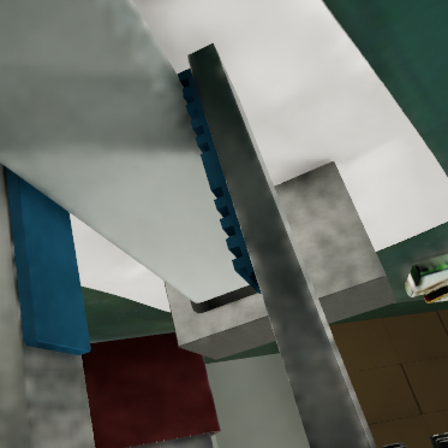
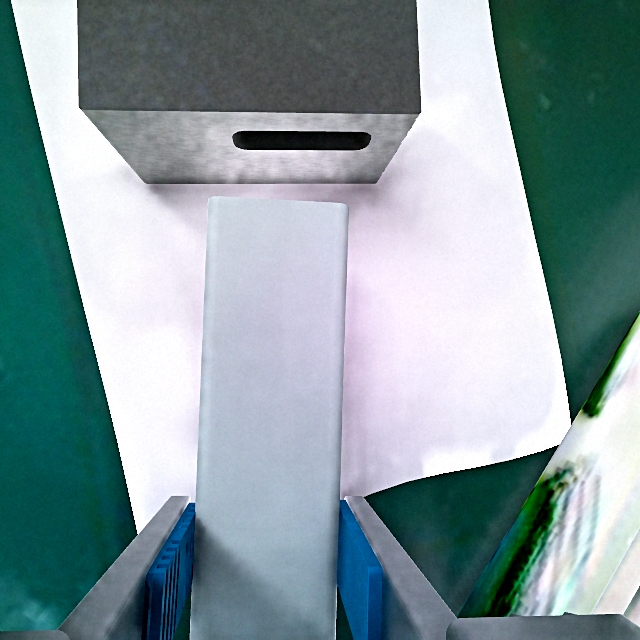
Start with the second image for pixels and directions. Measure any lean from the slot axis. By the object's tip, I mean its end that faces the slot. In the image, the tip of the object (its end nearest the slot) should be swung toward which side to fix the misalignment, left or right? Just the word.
left
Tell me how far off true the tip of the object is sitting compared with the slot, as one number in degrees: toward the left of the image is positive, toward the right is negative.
-3.9°
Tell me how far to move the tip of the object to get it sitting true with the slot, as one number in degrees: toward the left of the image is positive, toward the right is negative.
3.9°
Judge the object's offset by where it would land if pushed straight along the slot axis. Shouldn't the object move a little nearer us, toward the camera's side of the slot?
No
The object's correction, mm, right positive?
7.6 mm
